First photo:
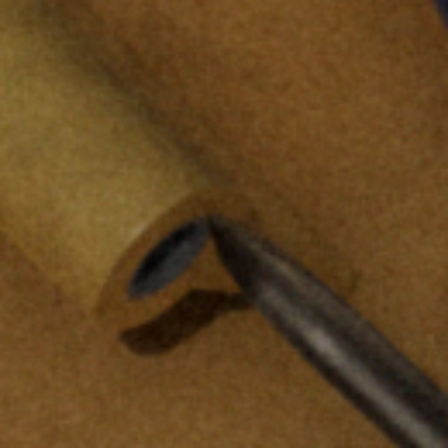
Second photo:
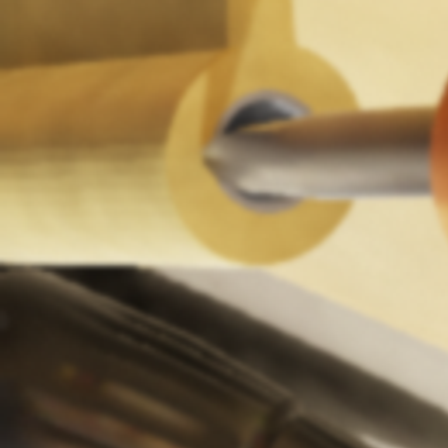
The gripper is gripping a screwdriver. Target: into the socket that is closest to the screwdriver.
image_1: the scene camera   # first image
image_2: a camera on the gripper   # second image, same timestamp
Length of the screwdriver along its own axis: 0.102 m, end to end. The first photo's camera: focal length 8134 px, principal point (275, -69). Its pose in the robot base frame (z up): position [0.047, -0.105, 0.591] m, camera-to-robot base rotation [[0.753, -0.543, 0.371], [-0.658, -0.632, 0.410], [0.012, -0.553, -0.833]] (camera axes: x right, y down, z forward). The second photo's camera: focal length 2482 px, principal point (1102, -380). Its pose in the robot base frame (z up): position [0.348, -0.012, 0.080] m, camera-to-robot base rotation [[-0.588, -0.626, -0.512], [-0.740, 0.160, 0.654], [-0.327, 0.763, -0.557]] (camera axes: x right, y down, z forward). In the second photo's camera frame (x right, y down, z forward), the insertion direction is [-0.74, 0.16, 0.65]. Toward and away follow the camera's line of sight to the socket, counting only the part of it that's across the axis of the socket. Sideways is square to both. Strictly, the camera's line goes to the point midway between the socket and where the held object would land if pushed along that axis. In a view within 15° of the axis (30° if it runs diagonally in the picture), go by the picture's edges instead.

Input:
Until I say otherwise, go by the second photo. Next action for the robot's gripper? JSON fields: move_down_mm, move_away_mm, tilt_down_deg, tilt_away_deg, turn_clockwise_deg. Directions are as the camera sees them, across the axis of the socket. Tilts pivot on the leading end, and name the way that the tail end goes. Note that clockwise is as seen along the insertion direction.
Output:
{"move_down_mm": -0.1, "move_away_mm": 4.9, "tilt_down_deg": -1, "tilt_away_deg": 0, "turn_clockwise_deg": 0}
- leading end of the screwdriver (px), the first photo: (209, 215)
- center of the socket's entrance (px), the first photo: (168, 258)
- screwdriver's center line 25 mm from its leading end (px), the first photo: (413, 419)
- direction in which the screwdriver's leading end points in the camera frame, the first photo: [-0.65, -0.63, 0.42]
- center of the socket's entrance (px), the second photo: (269, 152)
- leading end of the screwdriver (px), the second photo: (206, 156)
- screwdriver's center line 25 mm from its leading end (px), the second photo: (409, 154)
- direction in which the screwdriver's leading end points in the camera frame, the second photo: [-0.74, 0.14, 0.65]
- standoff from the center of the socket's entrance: 0.3 mm
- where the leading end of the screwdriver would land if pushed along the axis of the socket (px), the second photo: (204, 156)
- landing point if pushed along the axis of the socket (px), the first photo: (207, 213)
